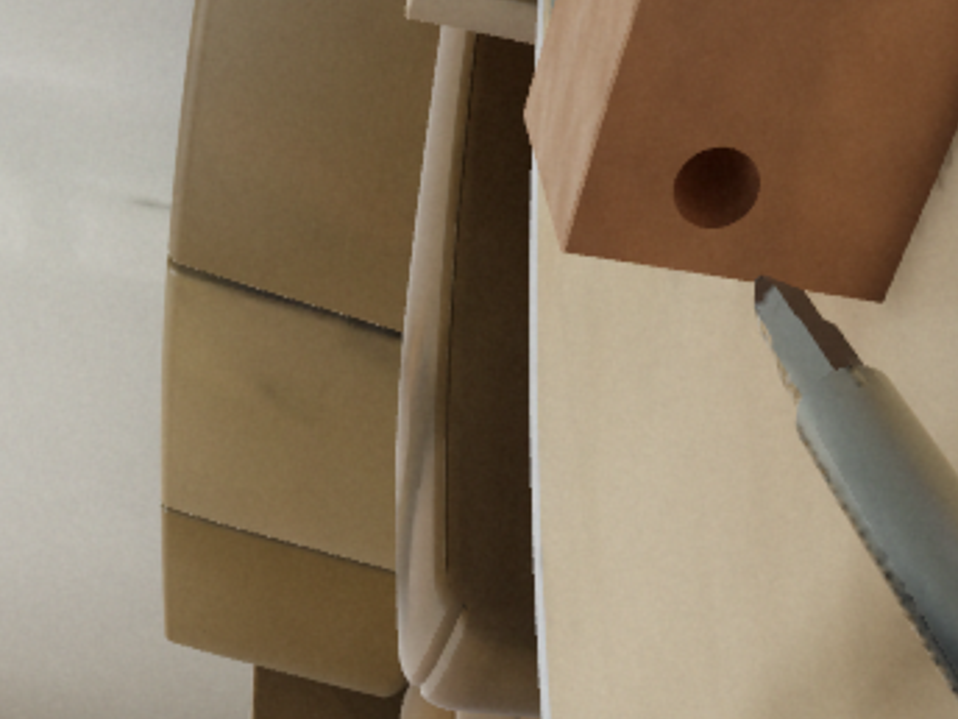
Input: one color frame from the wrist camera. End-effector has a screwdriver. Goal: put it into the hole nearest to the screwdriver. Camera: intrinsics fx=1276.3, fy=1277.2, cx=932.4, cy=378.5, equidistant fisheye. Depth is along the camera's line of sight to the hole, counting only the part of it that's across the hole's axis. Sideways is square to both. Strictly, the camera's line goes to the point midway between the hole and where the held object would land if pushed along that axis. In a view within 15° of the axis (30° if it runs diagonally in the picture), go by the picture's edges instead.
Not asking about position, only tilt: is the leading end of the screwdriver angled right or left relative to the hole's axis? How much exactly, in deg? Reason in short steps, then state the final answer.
Leading end at [761, 280]
30 mm back along its center line: [883, 467]
If it were straight, that would be at [868, 473]
The difference has a component of 16.0 px right
At about 13.14 px/mm, that's 16.0 / 13.14 = 1.2 mm
Its rear end leans asin(1.2 / 30) = 2° that way, so its leading end points left
Final answer: left, 2°

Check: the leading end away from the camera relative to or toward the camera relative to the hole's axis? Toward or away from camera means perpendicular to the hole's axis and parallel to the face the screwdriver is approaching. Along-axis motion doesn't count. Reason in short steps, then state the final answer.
Leading end at [761, 280], hole at [716, 188]
Gap along the axis ≈ 22.7 mm
Pushed straight in, it lands at [706, 179]
Its miss has a component of 12.7 px toward the camera
Scale that way ≈ 7.97 px/mm
Offset = 12.7 / 7.97 = 1.6 mm
Final answer: toward
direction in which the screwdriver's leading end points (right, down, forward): [-0.41, -0.53, 0.74]
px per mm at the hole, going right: 9.1
